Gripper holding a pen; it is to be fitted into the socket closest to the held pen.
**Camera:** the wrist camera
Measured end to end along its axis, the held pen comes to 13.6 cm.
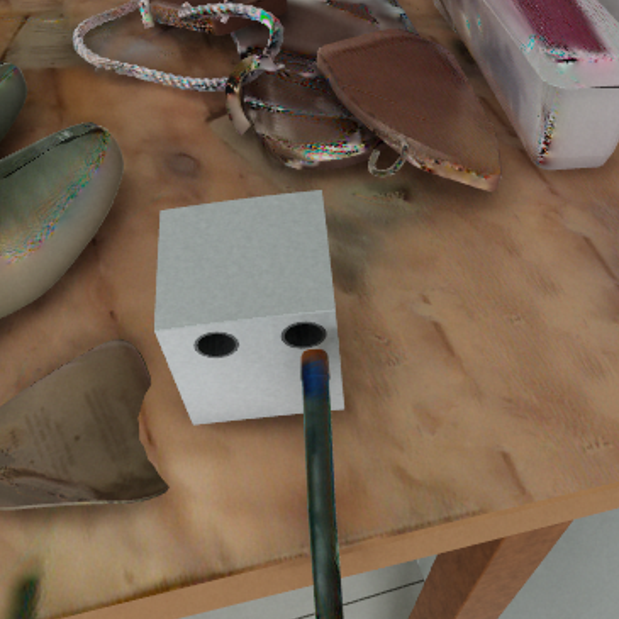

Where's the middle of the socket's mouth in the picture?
(303, 335)

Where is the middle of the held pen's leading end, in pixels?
(314, 351)

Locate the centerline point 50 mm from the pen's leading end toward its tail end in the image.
(322, 515)

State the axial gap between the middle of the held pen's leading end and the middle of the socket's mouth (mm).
7.6 mm

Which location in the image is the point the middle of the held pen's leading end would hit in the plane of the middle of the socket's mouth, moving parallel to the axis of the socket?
(312, 331)

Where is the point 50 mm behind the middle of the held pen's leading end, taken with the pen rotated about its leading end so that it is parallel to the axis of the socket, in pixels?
(326, 500)

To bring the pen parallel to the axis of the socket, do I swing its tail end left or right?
right

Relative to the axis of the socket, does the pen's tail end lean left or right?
left

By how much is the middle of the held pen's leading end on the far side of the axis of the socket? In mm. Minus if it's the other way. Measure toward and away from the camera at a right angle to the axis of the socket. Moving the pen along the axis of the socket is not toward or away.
-1.7

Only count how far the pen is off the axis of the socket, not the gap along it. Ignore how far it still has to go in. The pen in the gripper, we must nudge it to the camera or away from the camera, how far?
Away from the camera, 1.7 mm.

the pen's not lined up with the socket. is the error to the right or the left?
to the right

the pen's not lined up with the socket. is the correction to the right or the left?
to the left

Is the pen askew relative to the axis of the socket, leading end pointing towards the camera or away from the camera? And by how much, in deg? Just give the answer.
towards, 15°

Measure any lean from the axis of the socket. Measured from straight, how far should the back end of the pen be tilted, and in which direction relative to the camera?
15°, toward the camera
